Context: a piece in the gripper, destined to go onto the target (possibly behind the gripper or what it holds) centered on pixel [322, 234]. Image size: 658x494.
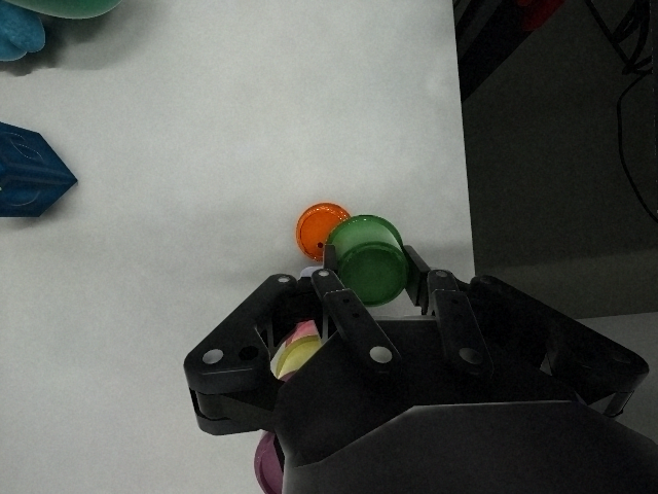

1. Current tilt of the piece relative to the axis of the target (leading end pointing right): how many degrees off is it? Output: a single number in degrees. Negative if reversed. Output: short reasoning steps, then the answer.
Leading end at (363, 252)
30 mm back along its center line: (370, 272)
If it were straight, that would be at (366, 258)
The difference has a component of 4.5 px right
At about 1.71 px/mm, that's 4.5 / 1.71 = 2.6 mm
Its rear end leans asin(2.6 / 30) = 5° that way, so its leading end points left
So: -5
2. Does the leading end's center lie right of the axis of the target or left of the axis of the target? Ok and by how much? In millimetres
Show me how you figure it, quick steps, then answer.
Leading end at (363, 252), target at (322, 234)
Gap along the axis ≈ 11.4 mm
Pushed straight on, it lands at (362, 250)
Its miss has a component of 39.7 px right
Scale that way ≈ 1.35 px/mm
Offset = 39.7 / 1.35 = 29.4 mm
So: 29.4 mm right
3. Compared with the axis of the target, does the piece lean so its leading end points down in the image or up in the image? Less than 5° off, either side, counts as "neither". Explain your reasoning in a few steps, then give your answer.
Leading end at (363, 252)
30 mm back along its center line: (370, 272)
If it were straight, that would be at (366, 258)
The difference has a component of 14.9 px down in the image
At about 1.68 px/mm, that's 14.9 / 1.68 = 8.9 mm
Its rear end leans asin(8.9 / 30) = 17° that way, so its leading end points up in the image
So: up
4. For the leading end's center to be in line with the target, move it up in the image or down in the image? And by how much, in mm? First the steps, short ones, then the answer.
Leading end at (363, 252), target at (322, 234)
Gap along the axis ≈ 11.4 mm
Pushed straight on, it lands at (362, 250)
Its miss has a component of 15.3 px down in the image
Scale that way ≈ 1.35 px/mm
Offset = 15.3 / 1.35 = 11.3 mm
So: 11.3 mm up
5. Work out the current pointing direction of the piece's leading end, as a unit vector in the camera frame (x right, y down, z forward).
[-0.03, -0.39, 0.92]
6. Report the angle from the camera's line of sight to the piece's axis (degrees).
26
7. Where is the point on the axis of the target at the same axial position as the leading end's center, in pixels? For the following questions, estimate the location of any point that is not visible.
(321, 235)
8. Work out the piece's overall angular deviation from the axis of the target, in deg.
18
